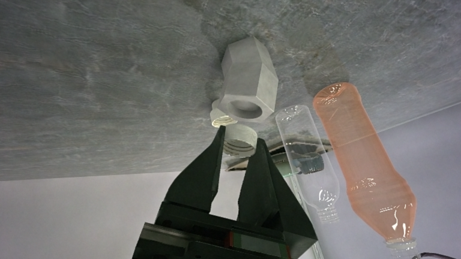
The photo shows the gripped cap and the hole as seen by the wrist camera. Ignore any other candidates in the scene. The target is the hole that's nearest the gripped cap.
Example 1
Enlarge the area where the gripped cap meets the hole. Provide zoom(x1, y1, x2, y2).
zoom(200, 60, 300, 160)
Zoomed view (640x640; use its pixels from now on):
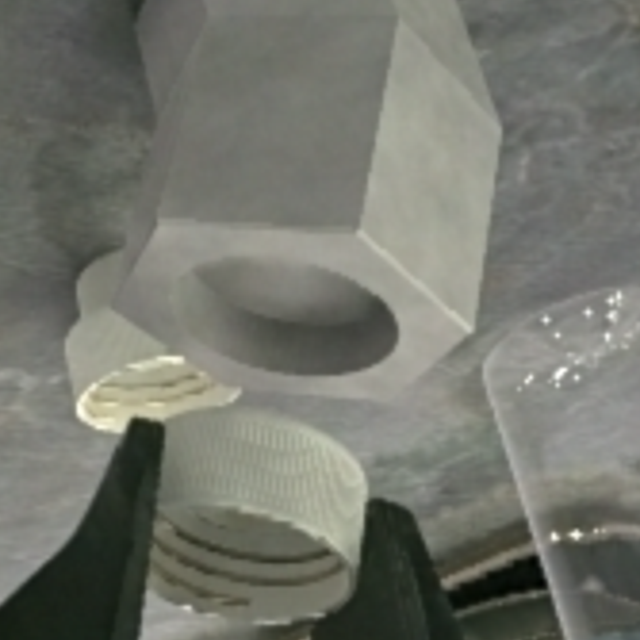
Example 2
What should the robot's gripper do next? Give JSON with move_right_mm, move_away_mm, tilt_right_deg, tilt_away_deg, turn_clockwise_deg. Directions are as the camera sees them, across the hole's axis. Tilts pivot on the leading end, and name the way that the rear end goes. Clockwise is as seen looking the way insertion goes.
{"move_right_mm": 0.2, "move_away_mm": 0.0, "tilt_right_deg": -1, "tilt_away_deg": 9, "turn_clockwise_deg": 0}
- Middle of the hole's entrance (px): (283, 320)
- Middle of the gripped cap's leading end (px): (251, 468)
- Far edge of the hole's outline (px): (272, 371)
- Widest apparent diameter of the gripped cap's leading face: 233 px
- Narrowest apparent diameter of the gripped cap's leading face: 121 px
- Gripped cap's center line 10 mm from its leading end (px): (238, 538)
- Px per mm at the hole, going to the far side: 3.7
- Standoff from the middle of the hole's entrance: 21.6 mm
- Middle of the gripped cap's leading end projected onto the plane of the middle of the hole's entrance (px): (281, 320)
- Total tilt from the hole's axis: 9°
